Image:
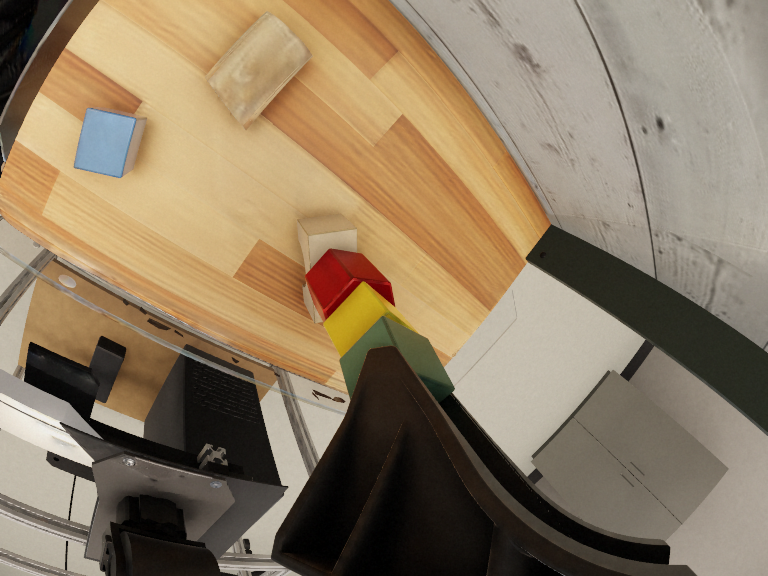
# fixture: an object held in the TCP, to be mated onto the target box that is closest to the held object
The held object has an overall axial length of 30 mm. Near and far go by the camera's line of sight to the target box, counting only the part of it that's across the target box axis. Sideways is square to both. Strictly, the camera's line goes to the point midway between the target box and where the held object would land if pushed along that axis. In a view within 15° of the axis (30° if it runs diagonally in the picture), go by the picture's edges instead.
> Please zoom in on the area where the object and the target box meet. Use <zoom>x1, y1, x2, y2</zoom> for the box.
<zoom>300, 240, 490, 430</zoom>
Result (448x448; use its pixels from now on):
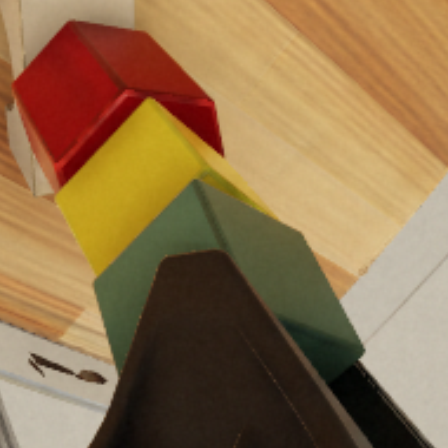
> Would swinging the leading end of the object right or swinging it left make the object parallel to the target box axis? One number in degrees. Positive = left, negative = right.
10
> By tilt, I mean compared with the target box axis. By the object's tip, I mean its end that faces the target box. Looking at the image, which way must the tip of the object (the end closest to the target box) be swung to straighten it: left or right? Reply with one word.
left
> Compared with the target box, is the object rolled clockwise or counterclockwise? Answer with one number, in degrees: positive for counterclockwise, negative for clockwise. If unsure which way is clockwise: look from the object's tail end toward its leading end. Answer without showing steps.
9
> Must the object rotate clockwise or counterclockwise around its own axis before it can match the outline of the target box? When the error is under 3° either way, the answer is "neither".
Clockwise
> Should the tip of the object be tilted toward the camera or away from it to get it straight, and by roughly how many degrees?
Away from the camera, 3°
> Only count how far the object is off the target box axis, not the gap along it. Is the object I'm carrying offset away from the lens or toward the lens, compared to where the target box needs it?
It's offset toward the lens.
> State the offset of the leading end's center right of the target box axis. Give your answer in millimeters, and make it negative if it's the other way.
-0.1
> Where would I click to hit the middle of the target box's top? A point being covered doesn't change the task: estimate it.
(200, 258)
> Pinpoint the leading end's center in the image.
(198, 256)
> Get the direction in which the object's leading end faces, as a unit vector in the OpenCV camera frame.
[-0.29, -0.58, 0.76]
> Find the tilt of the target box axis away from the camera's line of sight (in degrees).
46°
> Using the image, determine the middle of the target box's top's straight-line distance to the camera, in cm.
15.8 cm
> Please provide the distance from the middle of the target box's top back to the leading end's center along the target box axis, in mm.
4.5 mm
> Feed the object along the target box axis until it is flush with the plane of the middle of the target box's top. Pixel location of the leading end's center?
(188, 242)
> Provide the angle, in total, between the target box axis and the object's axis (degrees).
10°
